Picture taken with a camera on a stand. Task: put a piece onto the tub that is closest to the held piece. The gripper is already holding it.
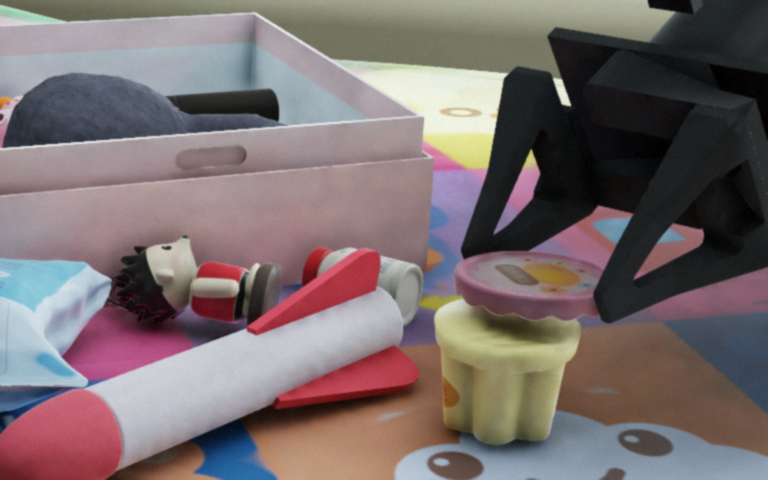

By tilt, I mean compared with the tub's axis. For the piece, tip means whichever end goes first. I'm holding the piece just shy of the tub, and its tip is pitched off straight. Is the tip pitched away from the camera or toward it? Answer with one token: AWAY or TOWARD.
TOWARD
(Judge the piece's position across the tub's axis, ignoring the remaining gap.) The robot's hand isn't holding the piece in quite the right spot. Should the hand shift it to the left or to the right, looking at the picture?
It should shift it to the left.
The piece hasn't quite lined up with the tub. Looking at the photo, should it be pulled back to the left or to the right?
It should be pulled back to the left.
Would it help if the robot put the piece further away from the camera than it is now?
No
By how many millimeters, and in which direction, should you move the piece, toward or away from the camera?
12.2 mm toward the camera
